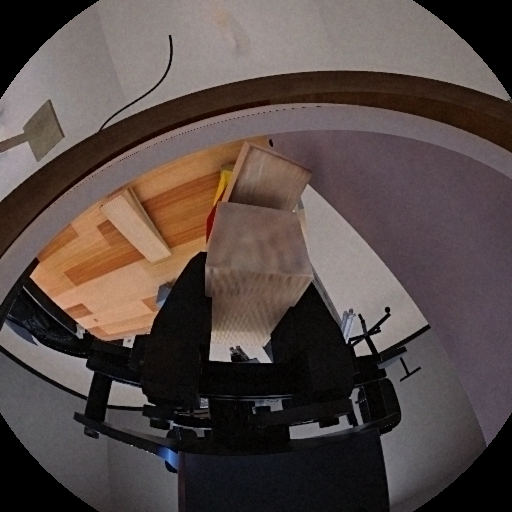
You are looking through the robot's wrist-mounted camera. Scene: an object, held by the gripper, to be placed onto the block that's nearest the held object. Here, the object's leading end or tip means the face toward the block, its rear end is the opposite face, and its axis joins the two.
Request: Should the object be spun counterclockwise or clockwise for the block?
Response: Clockwise
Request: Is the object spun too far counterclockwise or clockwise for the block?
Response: Counterclockwise
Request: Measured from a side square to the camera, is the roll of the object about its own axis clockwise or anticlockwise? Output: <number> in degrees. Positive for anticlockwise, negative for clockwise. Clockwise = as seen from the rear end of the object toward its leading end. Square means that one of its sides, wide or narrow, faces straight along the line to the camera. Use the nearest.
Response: -8
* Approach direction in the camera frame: [-0.18, -0.63, 0.75]
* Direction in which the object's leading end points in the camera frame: [-0.02, -0.74, 0.67]
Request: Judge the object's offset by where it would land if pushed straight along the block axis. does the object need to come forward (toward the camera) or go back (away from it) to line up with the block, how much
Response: forward, 1.8 mm
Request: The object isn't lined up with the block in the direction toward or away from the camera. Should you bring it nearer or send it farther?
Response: Nearer
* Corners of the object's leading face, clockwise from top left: [218, 199], [297, 211], [262, 298], [212, 293]
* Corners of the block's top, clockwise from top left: [249, 144], [314, 172], [239, 309], [193, 303]
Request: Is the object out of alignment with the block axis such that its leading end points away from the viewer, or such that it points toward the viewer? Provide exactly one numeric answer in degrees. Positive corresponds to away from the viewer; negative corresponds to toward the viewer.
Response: -7
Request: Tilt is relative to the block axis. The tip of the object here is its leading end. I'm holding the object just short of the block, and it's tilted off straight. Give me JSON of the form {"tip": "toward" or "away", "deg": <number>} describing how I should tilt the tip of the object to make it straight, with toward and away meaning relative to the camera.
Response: {"tip": "away", "deg": 7}
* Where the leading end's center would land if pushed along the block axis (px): [243, 251]
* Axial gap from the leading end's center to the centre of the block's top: 7.1 mm
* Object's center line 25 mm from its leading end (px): [245, 311]
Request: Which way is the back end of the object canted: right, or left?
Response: It's canted left.
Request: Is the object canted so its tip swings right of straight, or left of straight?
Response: Right
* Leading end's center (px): [245, 261]
